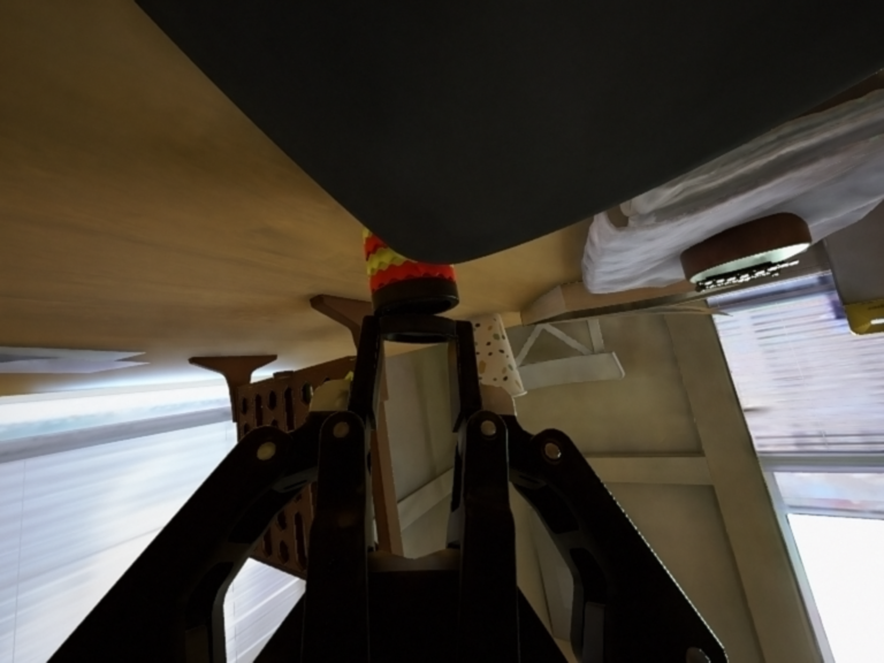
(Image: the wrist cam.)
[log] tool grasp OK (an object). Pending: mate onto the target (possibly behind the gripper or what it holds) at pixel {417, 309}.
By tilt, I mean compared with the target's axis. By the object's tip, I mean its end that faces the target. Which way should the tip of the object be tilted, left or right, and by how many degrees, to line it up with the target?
Left, 10.6 degrees

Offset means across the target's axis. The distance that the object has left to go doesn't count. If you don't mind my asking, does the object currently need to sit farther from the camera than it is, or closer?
closer

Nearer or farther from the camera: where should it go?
nearer
